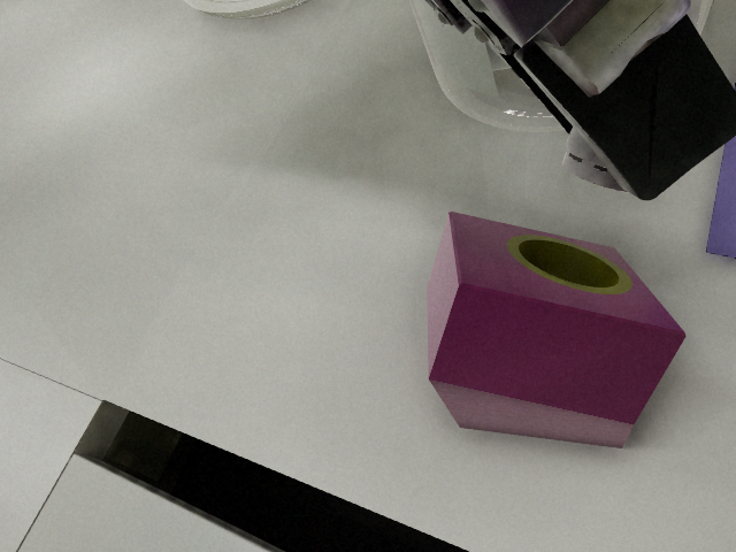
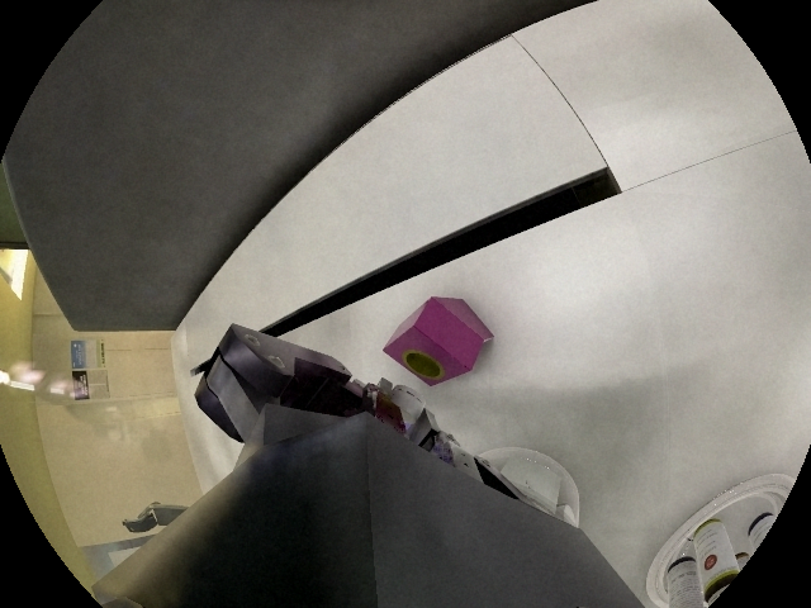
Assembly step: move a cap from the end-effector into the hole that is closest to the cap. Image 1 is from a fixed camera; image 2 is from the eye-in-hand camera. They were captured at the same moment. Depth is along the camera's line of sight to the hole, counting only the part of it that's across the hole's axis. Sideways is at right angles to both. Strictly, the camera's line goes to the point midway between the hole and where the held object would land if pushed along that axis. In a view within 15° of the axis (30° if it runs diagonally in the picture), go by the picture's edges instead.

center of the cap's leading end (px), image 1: [609, 177]
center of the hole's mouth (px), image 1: [567, 261]
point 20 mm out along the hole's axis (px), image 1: [602, 179]
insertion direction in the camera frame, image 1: [-0.20, 0.87, 0.46]
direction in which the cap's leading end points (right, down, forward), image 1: [-0.18, 0.86, 0.48]
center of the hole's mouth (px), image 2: [422, 365]
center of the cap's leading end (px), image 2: [409, 395]
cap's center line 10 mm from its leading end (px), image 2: [401, 409]
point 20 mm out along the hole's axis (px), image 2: [408, 392]
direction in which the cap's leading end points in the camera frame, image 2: [0.46, -0.64, 0.61]
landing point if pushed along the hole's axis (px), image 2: [424, 368]
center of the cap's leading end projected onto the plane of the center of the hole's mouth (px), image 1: [574, 259]

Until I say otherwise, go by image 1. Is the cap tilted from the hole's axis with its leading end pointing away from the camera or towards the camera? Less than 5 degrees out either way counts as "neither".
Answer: neither

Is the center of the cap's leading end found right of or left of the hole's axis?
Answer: right

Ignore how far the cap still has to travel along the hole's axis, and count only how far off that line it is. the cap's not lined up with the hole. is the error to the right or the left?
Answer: to the right

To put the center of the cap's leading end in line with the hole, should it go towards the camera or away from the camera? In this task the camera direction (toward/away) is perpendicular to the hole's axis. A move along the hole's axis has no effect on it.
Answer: towards

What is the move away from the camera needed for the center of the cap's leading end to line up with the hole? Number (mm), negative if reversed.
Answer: -3.2
